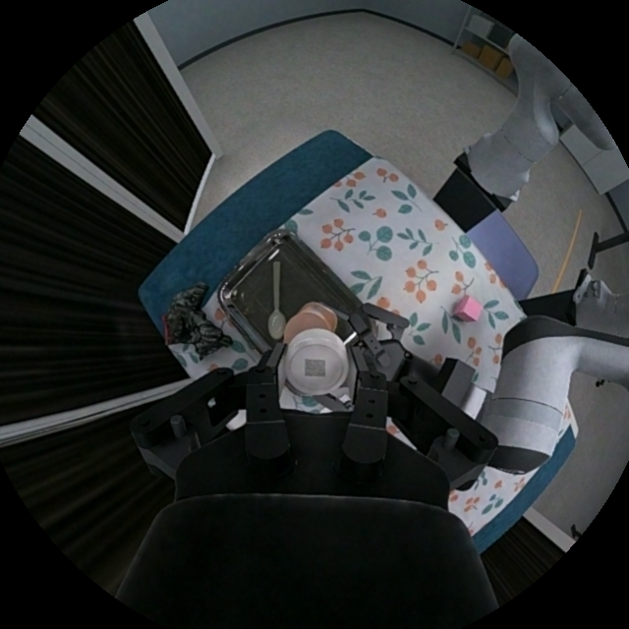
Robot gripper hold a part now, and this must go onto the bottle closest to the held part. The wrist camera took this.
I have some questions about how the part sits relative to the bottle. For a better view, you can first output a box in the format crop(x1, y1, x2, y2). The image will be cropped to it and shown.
crop(260, 310, 390, 440)
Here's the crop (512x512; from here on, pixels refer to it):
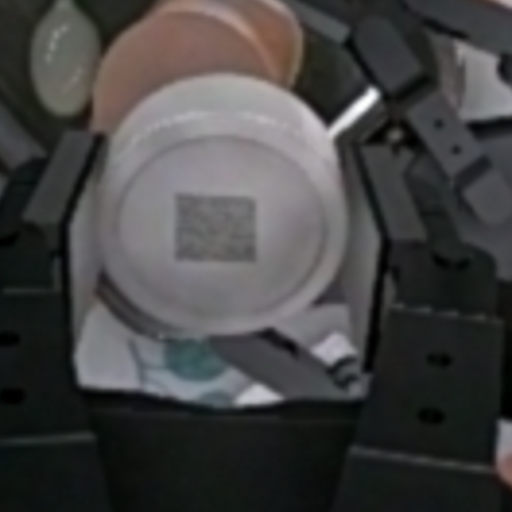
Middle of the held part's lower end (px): [222, 185]
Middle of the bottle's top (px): [182, 101]
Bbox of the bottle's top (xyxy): [92, 11, 274, 191]
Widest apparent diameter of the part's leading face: 236 px
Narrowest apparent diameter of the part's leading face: 210 px
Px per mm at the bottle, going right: 5.0
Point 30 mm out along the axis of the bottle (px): [170, 102]
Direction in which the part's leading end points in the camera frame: [0.02, -0.26, 0.96]
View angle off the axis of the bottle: 4 degrees
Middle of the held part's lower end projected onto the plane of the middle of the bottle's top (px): [225, 174]
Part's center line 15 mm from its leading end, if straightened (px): [219, 193]
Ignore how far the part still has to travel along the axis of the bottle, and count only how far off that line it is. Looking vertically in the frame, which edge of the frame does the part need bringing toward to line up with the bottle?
The top edge
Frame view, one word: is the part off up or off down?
down
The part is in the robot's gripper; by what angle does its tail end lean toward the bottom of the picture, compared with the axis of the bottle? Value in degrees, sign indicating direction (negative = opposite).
+20
